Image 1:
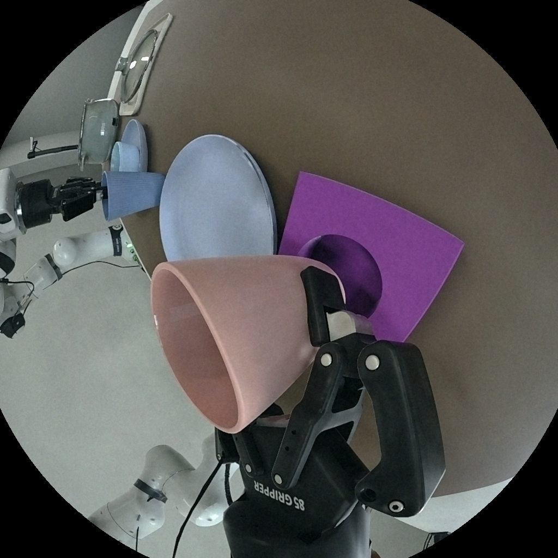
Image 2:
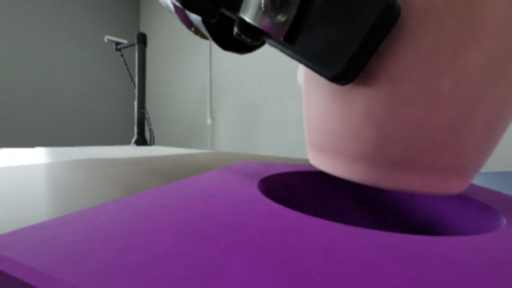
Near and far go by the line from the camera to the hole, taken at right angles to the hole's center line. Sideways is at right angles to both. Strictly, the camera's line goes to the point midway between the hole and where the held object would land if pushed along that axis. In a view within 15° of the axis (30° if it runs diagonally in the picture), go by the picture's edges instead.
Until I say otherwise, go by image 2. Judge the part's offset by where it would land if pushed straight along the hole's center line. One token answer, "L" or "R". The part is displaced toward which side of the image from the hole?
R
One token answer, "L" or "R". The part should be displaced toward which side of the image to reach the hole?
L
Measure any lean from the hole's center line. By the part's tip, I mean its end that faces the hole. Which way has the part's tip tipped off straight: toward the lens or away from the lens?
Away from the lens, by 3°.
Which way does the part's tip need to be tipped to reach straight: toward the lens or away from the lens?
Toward the lens, by 3°.
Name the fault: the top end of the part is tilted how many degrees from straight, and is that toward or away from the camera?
3 degrees toward the camera
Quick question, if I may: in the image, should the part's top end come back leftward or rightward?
It should come back 7° leftward.
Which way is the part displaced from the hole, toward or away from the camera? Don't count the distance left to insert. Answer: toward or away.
away
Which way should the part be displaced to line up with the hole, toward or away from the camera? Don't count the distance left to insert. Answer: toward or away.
toward
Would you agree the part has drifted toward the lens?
No
